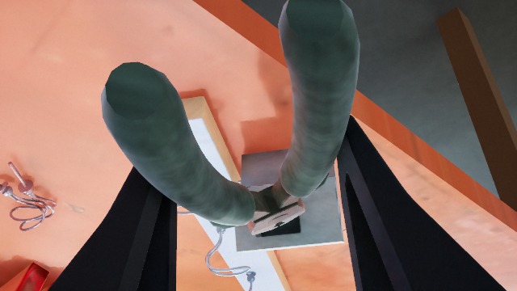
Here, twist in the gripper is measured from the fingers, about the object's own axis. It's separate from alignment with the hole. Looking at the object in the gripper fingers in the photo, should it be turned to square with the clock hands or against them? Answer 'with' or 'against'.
with
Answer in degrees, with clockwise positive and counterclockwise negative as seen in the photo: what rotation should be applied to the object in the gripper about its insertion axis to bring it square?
+19°
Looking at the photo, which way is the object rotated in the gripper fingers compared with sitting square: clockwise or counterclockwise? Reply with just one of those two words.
counterclockwise
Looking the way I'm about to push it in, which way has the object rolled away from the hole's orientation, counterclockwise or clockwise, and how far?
Counterclockwise, 19°.
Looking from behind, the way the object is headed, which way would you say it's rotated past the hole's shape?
Counterclockwise.
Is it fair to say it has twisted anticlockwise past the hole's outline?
Yes
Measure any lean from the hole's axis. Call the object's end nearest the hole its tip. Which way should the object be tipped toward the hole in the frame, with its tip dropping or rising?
rising
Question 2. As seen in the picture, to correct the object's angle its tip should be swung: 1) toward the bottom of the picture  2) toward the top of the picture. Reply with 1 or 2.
2
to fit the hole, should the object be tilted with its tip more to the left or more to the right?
right
